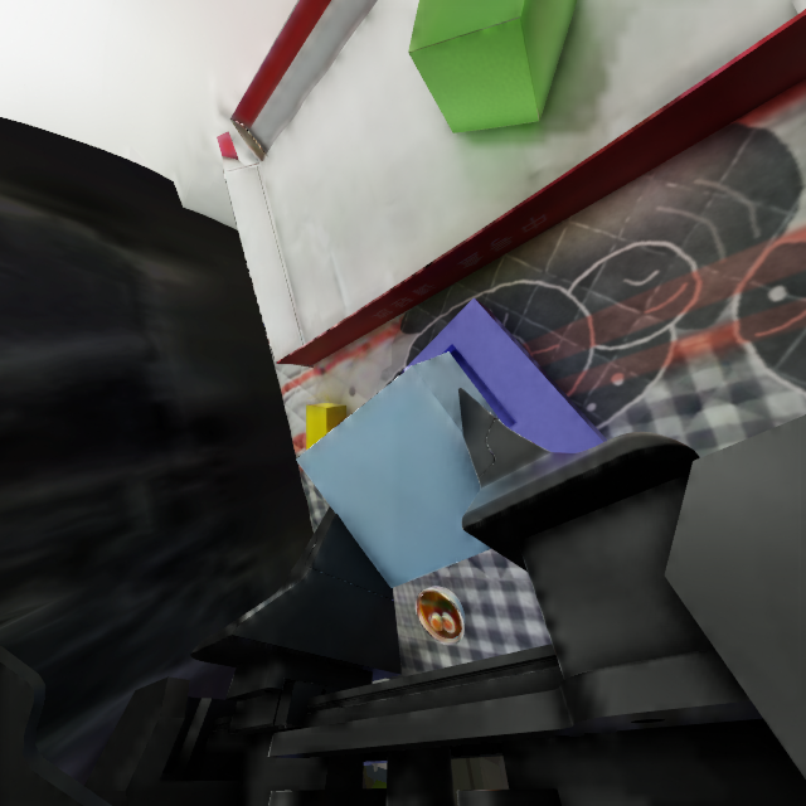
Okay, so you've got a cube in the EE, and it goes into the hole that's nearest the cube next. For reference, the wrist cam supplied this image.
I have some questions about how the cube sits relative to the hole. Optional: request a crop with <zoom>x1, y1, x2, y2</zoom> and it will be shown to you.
<zoom>210, 200, 640, 630</zoom>
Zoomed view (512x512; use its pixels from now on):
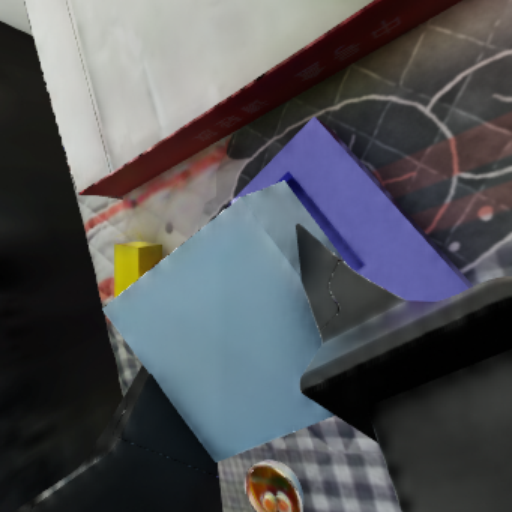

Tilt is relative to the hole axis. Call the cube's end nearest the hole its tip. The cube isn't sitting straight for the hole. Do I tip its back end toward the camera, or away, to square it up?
Away

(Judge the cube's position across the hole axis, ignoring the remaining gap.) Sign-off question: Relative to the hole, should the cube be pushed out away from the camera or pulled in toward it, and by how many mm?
Out away from the camera, 11 mm

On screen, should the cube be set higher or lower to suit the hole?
higher

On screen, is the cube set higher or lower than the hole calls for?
lower

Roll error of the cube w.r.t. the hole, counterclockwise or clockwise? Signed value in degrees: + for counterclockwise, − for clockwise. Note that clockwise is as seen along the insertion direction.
-5

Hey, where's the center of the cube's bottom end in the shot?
(271, 276)

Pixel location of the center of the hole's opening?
(281, 251)

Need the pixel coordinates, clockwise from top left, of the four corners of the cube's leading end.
(184, 257), (284, 179), (374, 299), (260, 359)

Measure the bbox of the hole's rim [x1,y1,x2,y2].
[216, 170, 365, 327]

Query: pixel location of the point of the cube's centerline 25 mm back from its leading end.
(257, 298)

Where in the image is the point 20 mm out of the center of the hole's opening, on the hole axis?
(265, 255)

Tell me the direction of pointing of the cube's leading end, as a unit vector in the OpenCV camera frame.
[0.33, -0.24, 0.91]

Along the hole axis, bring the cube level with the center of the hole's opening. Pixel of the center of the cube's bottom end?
(305, 263)

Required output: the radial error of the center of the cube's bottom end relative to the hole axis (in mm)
16 mm
